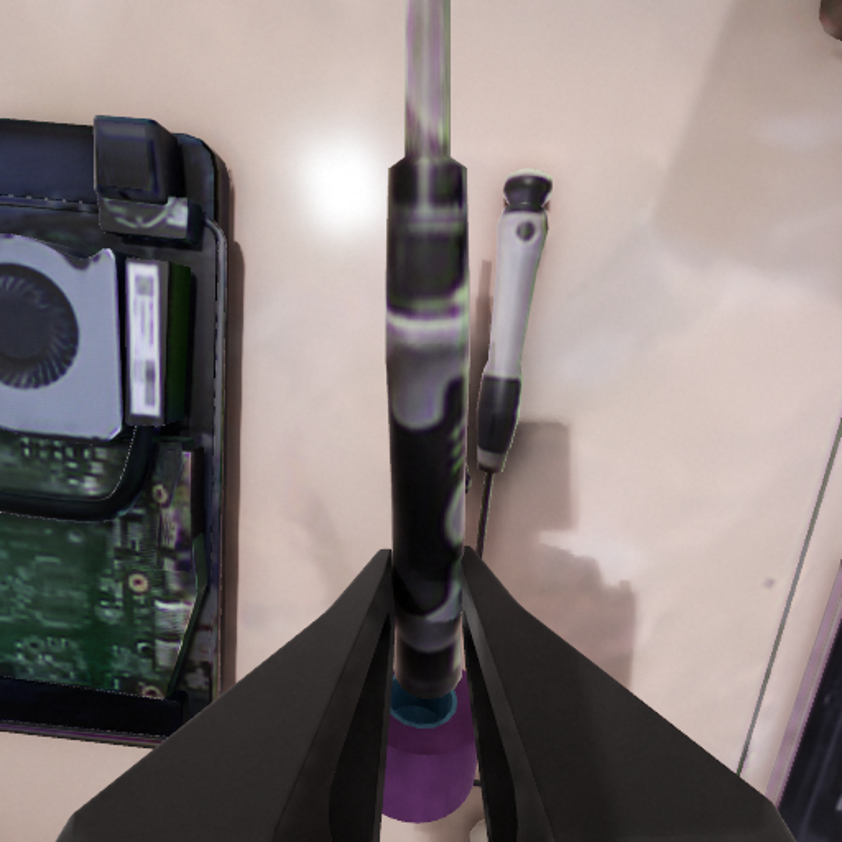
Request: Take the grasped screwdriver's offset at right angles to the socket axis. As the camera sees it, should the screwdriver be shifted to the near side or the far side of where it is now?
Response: the far side
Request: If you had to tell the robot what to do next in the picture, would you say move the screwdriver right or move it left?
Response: I'd say move it left.
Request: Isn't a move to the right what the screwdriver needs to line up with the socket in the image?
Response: No
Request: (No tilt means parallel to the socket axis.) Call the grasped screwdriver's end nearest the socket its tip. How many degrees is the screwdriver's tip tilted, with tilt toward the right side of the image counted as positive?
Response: 5°
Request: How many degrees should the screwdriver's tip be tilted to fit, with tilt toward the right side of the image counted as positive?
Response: -5°
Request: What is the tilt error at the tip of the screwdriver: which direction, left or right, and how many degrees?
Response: Right, 5°
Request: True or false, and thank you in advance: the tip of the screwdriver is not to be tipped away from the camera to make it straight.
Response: True
